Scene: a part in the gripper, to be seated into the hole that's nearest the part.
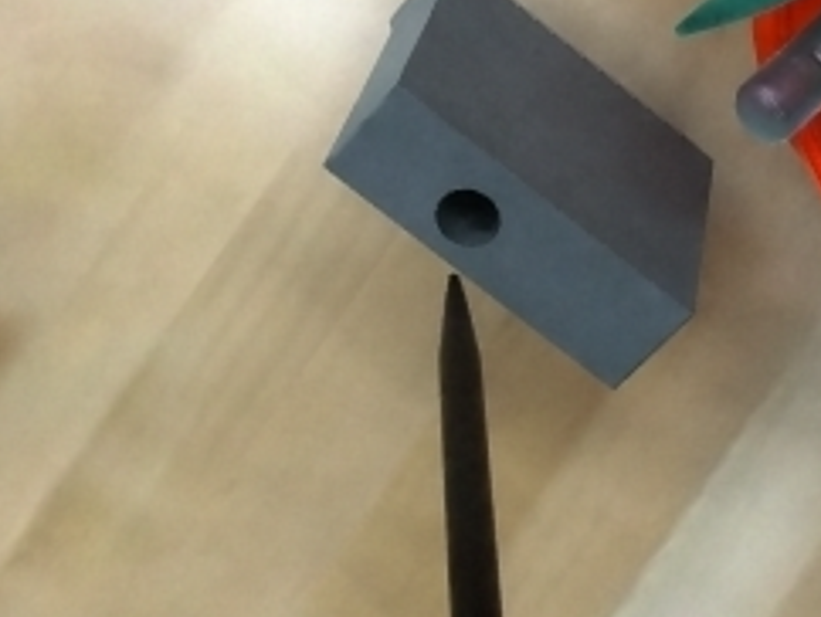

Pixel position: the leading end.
(453, 277)
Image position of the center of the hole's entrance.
(468, 218)
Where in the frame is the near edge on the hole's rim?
(477, 191)
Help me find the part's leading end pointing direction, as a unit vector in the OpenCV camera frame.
[-0.08, -0.35, 0.93]
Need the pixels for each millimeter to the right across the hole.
6.4
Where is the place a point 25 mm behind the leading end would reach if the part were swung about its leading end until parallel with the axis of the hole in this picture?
(419, 378)
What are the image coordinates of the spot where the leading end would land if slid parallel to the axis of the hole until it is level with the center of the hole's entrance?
(468, 233)
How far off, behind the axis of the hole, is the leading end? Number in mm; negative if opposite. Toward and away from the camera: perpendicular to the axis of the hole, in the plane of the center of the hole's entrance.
2.7
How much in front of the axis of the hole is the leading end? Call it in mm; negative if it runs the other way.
-2.7
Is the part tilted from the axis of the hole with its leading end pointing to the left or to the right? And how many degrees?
Left, 13 degrees
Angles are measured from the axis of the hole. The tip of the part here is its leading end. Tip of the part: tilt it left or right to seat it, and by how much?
Right by 13°
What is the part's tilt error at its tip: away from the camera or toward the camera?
The tip is off by 4° away from the camera.
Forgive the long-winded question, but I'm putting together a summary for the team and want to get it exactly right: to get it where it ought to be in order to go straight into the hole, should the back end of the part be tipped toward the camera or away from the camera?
Away
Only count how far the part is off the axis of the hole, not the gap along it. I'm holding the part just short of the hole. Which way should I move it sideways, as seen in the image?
Left.
